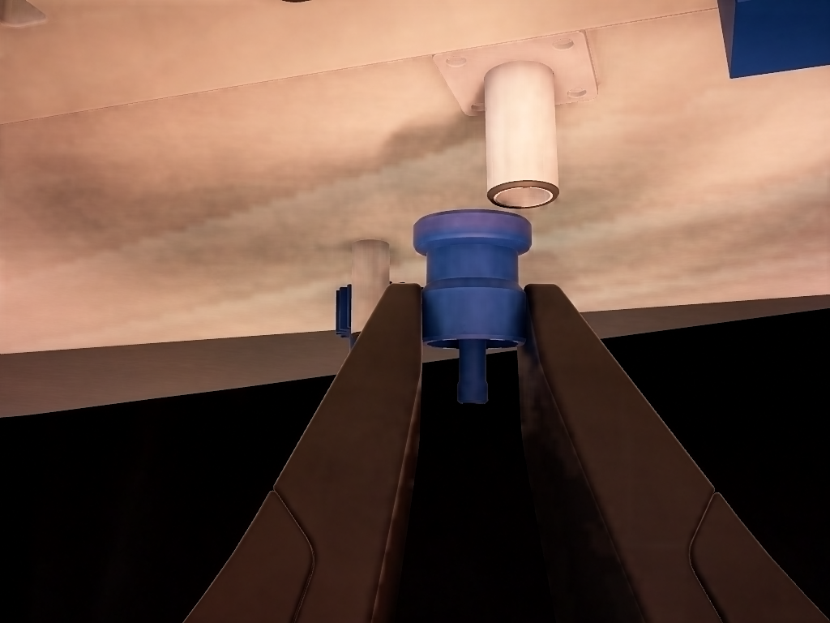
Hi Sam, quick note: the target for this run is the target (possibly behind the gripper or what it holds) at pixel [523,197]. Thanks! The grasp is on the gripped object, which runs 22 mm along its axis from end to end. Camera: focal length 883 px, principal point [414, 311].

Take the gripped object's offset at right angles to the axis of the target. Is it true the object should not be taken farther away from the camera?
Yes
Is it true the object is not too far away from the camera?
No
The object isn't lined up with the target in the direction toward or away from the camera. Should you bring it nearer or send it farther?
Nearer
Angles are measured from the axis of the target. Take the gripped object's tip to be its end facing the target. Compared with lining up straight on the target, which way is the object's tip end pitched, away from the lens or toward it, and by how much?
Toward the lens, 5°
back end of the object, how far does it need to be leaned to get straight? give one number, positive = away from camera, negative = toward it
-5°
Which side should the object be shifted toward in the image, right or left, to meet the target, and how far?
Right, 6 mm
